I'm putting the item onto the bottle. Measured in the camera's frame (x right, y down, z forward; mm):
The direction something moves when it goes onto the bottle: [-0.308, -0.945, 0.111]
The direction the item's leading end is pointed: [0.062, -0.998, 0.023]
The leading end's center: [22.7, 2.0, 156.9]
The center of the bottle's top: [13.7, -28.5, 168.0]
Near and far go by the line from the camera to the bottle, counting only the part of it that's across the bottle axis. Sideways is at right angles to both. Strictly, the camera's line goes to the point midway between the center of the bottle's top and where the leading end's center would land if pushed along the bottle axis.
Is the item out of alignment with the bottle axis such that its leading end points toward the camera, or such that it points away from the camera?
Toward
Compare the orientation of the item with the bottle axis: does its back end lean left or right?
Left
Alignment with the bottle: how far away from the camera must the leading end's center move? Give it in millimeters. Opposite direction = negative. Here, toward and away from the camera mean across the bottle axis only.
8
